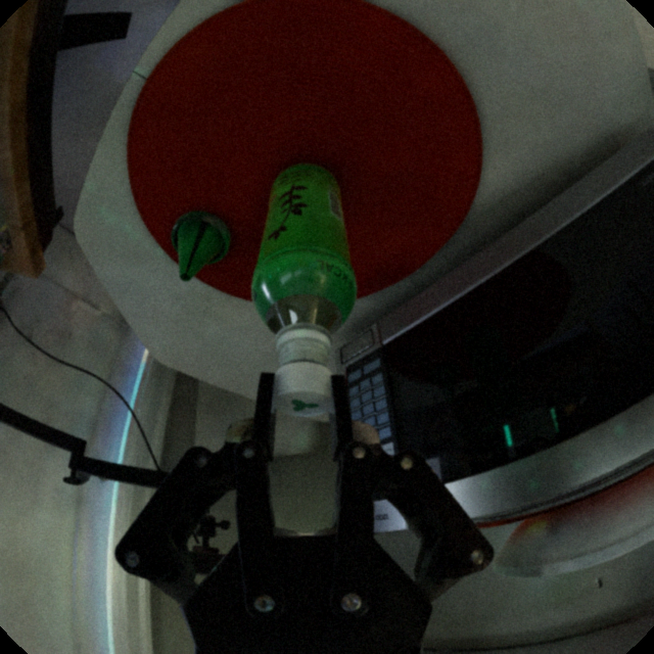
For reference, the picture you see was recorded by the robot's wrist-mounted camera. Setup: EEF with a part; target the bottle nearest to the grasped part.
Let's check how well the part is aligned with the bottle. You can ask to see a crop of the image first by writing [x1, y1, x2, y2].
[250, 340, 360, 450]
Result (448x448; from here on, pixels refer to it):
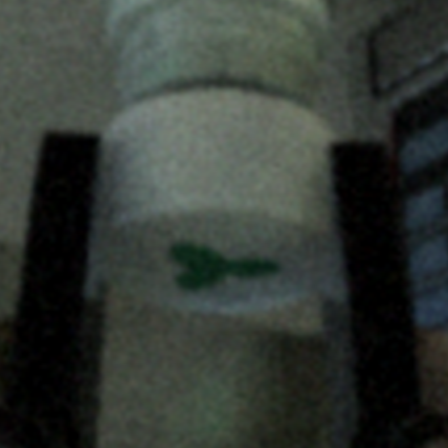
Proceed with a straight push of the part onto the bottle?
Not yet. Swing the part's rear end 2 degrees away from the camera, pivoting on its leading end. Move the part 0.0032 m away from the camera. Then guide it straight on.
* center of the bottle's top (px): x=219, y=124
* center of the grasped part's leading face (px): x=218, y=150
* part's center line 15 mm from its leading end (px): x=217, y=258
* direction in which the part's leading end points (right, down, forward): [-0.04, -0.77, 0.64]
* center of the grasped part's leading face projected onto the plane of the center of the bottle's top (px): x=218, y=112
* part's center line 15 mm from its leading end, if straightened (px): x=219, y=260
